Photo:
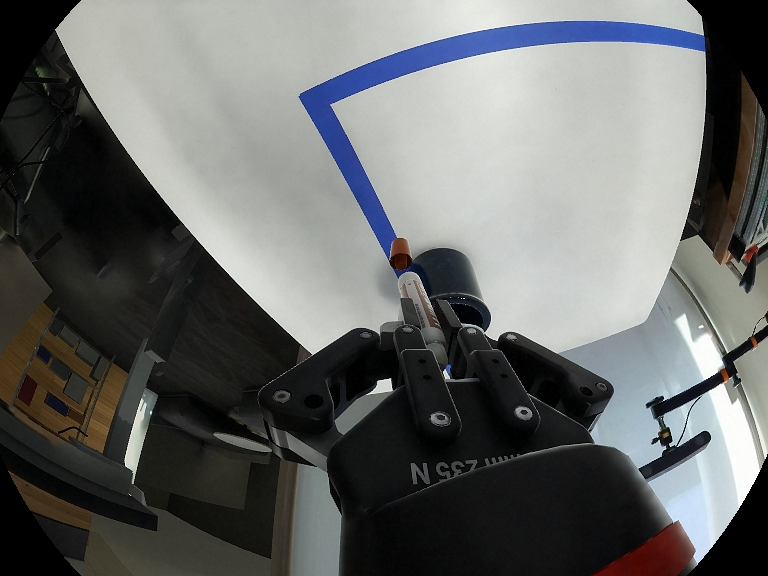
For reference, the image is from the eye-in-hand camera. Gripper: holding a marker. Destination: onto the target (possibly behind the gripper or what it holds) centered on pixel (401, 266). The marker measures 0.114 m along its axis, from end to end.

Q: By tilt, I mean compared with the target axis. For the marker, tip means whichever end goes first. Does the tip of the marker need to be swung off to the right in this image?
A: Yes.
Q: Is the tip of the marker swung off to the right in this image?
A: No.
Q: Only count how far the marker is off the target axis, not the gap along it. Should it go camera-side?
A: Yes.
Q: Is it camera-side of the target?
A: No.
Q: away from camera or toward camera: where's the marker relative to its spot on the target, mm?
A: away from camera, 6.6 mm
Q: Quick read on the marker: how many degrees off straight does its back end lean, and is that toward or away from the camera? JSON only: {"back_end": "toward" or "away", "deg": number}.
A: {"back_end": "toward", "deg": 23}
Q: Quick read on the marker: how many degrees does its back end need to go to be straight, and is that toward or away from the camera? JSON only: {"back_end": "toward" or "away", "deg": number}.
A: {"back_end": "away", "deg": 23}
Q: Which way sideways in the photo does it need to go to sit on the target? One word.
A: left
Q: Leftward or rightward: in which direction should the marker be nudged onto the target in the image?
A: Leftward
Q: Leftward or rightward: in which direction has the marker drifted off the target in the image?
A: Rightward
